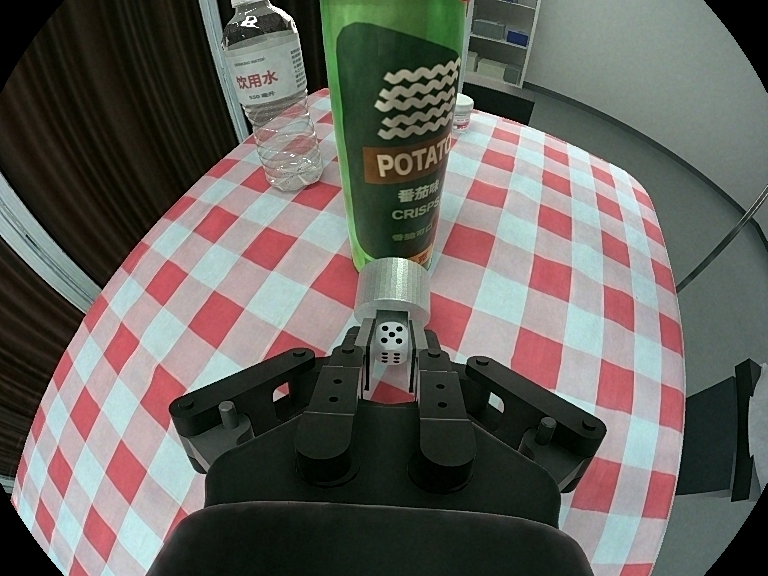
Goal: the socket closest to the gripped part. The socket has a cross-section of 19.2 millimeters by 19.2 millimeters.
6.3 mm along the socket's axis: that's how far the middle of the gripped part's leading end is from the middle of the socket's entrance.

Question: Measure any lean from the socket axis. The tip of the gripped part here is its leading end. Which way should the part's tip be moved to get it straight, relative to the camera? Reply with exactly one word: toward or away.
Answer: toward
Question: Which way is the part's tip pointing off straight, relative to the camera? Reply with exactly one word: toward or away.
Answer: away
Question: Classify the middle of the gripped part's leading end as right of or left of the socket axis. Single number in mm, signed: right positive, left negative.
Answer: +0.7
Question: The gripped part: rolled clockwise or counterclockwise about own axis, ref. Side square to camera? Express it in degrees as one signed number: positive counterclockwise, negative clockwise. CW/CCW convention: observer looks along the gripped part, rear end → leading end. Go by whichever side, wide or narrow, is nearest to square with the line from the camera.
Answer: 0
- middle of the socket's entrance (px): [391, 318]
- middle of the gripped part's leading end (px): [392, 330]
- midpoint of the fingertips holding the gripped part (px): [391, 341]
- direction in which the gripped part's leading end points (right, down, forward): [0.06, -0.74, 0.67]
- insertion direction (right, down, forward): [0.07, -0.84, 0.53]
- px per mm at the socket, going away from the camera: 0.8
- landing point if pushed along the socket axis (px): [392, 319]
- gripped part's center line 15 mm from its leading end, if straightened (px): [390, 355]
